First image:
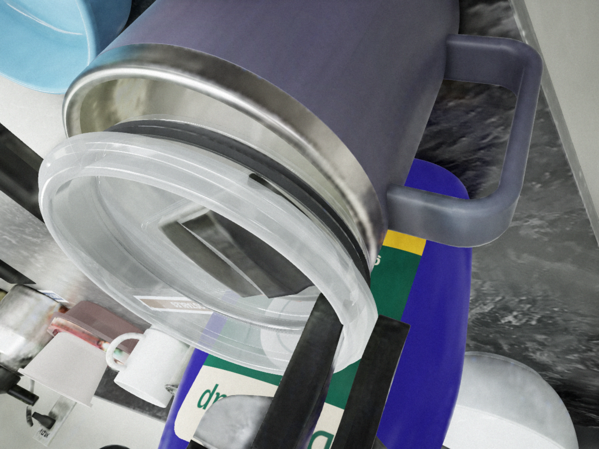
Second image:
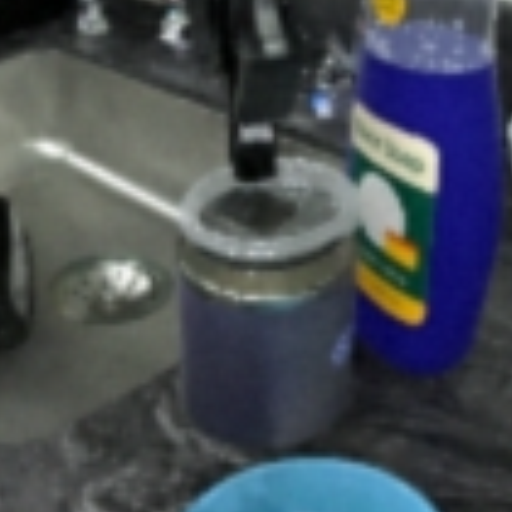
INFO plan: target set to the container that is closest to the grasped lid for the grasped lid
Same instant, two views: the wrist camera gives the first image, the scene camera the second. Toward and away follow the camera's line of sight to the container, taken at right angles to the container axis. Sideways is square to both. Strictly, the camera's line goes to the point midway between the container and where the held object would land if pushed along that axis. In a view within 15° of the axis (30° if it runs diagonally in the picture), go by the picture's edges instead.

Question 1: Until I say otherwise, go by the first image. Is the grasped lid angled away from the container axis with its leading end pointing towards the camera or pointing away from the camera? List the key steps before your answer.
Leading end at (229, 233)
10 mm back along its center line: (211, 263)
If it were straight, that would be at (211, 264)
The difference has a component of 0.9 px towards the camera
At about 1.47 px/mm, that's 0.9 / 1.47 = 0.6 mm
Its tail end leans asin(0.6 / 10) = 3° that way, so its leading end points away from the camera
Final answer: Away
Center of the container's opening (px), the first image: (212, 211)
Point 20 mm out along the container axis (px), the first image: (173, 272)
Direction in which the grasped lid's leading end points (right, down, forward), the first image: [0.37, -0.74, 0.56]
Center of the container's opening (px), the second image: (267, 244)
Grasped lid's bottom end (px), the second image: (271, 231)
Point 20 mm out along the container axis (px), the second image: (267, 208)
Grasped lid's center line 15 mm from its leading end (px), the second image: (269, 204)
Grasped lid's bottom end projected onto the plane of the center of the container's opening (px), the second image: (270, 236)
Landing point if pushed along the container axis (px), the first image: (234, 224)

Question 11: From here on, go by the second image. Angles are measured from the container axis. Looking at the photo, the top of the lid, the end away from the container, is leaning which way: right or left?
left

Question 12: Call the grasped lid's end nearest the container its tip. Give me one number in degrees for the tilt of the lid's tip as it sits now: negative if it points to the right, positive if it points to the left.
-3°
